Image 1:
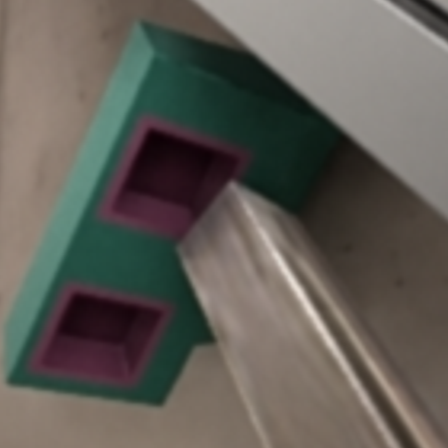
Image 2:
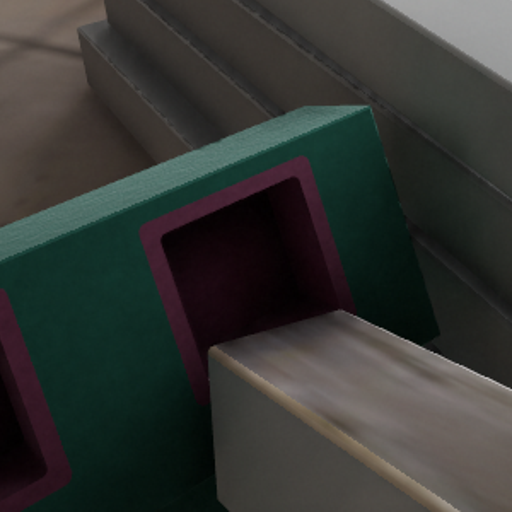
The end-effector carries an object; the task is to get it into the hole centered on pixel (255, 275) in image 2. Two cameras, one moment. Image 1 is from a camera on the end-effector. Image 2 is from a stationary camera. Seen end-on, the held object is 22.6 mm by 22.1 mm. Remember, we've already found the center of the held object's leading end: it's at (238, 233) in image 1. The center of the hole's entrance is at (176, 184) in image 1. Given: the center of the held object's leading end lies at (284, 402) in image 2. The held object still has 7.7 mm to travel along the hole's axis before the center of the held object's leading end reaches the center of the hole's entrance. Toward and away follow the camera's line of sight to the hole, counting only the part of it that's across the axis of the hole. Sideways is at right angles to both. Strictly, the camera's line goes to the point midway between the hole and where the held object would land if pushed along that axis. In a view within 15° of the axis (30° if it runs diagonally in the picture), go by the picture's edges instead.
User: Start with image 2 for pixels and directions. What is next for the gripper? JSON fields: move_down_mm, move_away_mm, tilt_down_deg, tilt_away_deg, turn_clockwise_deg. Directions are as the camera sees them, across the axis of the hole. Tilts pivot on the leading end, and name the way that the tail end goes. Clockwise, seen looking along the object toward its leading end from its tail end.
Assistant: {"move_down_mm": -14.6, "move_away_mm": -9.9, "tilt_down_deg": -3, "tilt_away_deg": -2, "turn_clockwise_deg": -13}
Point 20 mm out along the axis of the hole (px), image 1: (193, 225)
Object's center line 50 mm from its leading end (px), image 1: (313, 365)
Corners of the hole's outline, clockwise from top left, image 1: (148, 126), (240, 157), (201, 236), (109, 211)
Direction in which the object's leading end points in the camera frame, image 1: [-0.42, -0.50, 0.76]
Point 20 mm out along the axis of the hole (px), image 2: (313, 295)
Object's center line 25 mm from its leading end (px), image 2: (371, 462)
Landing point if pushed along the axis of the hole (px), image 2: (262, 389)
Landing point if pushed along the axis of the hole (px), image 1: (230, 218)
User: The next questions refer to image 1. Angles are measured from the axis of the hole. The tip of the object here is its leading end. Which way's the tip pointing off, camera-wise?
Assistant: Toward the camera.
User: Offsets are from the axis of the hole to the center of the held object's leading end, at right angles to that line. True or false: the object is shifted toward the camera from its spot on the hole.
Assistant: False
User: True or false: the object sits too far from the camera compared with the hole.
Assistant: True
